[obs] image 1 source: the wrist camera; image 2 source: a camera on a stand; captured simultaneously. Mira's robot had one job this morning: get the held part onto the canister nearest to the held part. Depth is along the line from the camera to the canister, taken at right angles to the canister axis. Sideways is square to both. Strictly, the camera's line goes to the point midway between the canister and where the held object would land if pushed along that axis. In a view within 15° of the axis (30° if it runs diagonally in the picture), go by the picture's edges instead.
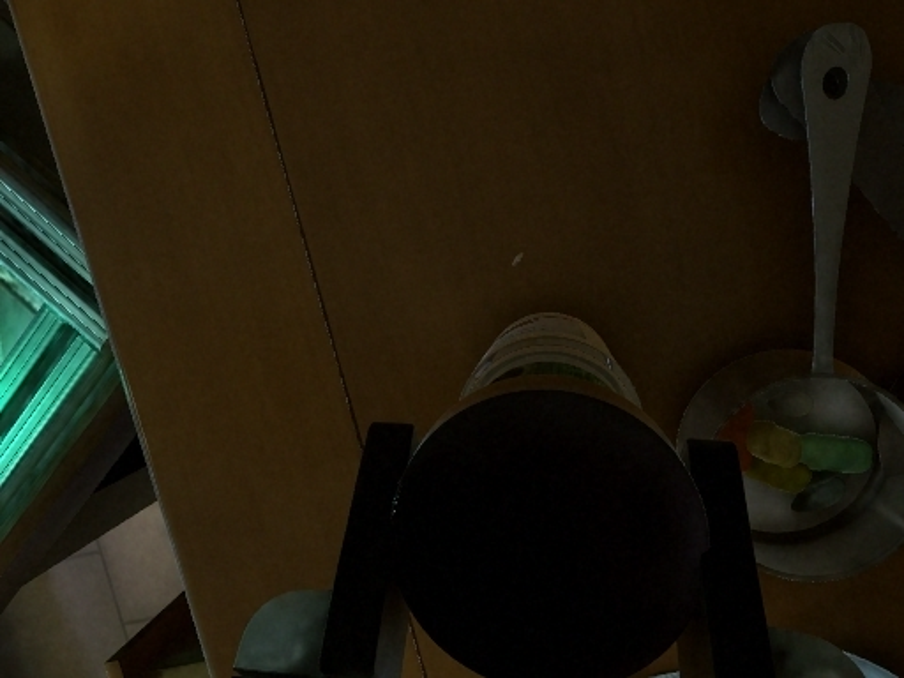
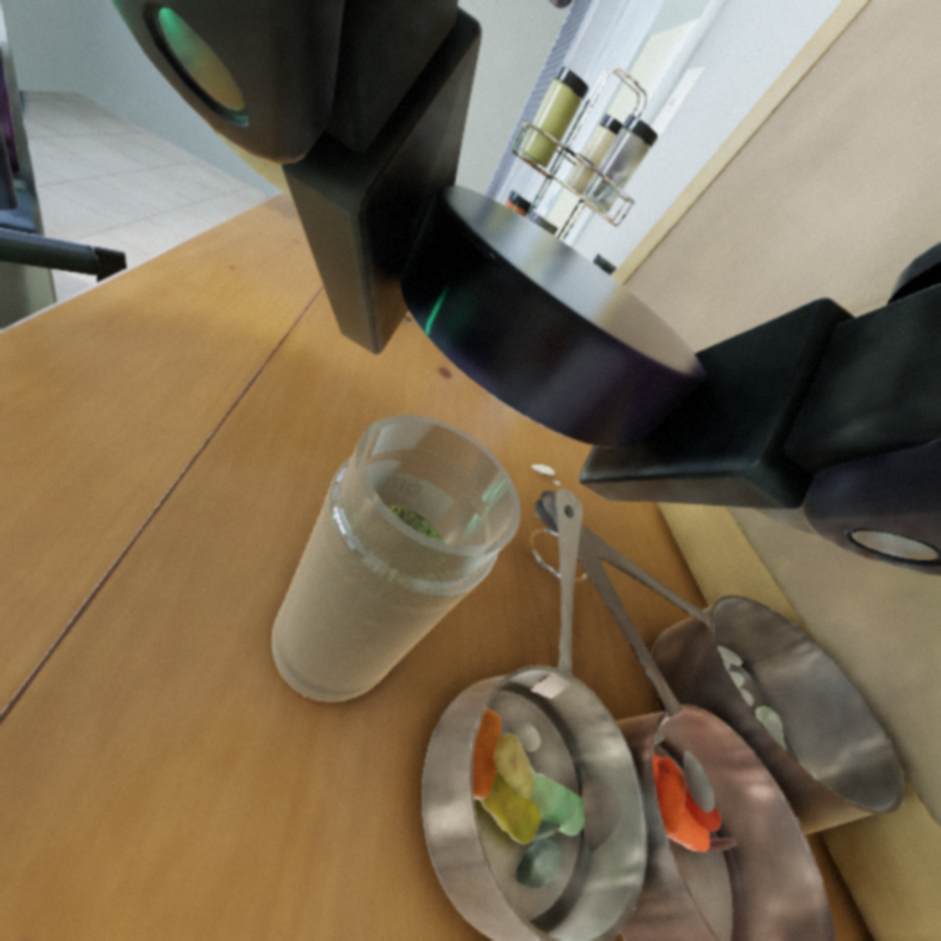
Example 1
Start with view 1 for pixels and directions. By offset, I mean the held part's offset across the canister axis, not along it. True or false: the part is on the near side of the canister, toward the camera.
False
